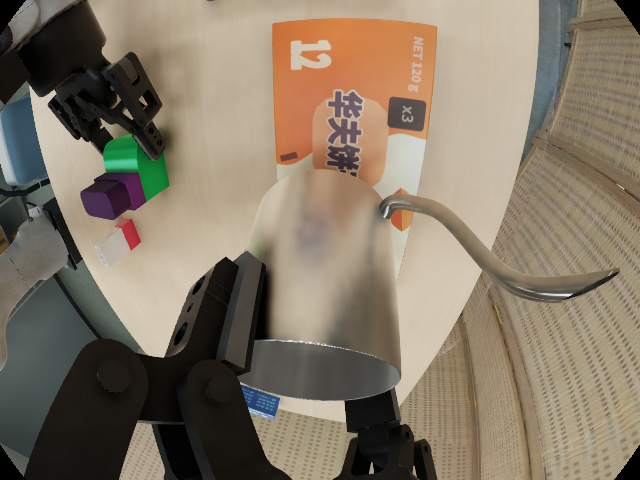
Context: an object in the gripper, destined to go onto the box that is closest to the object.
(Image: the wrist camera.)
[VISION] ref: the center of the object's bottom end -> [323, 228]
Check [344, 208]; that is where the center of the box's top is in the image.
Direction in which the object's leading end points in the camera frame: [0.08, -0.67, 0.74]
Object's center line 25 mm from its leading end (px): [319, 262]
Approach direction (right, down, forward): [0.21, -0.55, 0.81]
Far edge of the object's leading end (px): [309, 270]

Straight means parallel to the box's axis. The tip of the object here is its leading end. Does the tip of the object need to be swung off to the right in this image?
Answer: Yes.

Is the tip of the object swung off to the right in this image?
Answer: No.

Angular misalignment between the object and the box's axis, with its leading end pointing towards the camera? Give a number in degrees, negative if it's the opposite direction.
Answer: 6

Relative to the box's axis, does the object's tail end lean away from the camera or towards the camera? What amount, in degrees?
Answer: 6 degrees away
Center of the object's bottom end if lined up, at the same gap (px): [337, 231]
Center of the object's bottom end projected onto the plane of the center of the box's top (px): [332, 206]
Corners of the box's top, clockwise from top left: [271, 20], [438, 25], [384, 328], [288, 313]
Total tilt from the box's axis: 11 degrees
